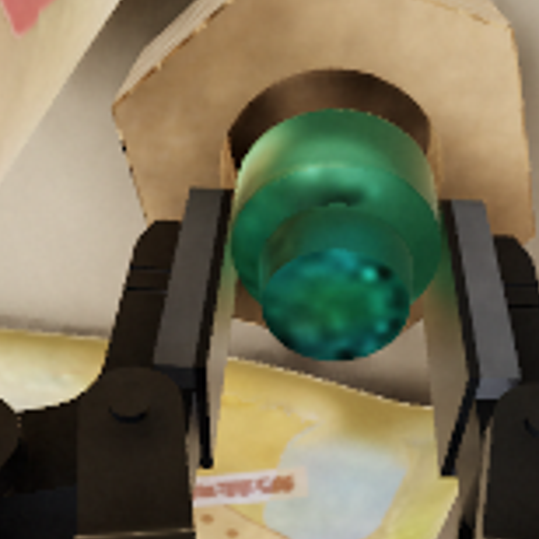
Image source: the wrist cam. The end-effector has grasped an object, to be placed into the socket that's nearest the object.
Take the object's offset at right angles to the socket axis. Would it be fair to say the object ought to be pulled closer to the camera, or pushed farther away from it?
pulled
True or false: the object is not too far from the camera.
False
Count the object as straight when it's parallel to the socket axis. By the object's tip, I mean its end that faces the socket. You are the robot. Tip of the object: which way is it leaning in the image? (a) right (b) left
a
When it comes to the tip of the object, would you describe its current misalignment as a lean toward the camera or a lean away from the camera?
Toward
